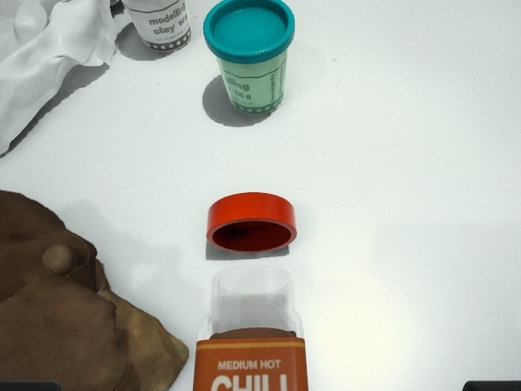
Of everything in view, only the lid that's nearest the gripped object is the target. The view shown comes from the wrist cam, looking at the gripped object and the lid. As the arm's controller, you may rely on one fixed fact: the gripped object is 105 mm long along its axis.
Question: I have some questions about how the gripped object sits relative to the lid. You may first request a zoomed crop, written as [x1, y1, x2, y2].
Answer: [120, 141, 370, 391]
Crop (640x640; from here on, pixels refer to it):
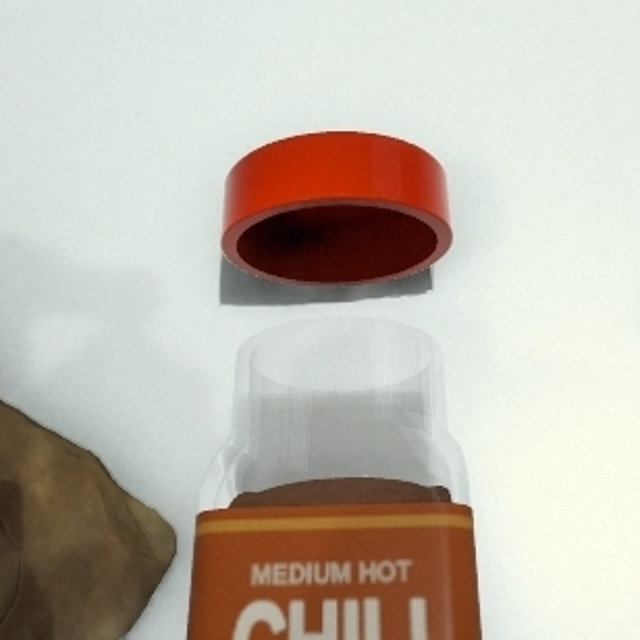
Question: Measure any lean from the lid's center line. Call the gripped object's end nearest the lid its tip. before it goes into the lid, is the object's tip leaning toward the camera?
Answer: no
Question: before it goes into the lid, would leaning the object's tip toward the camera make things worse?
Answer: no
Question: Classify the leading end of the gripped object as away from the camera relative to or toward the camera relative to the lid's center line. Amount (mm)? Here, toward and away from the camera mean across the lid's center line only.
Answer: Away, 2.7 mm
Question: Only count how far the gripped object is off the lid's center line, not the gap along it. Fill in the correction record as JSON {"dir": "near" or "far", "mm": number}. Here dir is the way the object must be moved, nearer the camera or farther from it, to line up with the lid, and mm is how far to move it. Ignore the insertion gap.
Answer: {"dir": "near", "mm": 2.7}
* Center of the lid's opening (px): [337, 246]
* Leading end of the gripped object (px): [340, 357]
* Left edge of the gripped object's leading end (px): [235, 358]
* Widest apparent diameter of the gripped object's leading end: 207 px
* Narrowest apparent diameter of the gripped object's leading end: 78 px
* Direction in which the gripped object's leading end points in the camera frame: [-0.01, -0.83, 0.56]
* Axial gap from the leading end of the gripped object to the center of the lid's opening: 20.7 mm
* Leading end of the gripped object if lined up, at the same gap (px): [339, 353]
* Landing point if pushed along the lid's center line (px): [337, 251]
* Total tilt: 6.0°
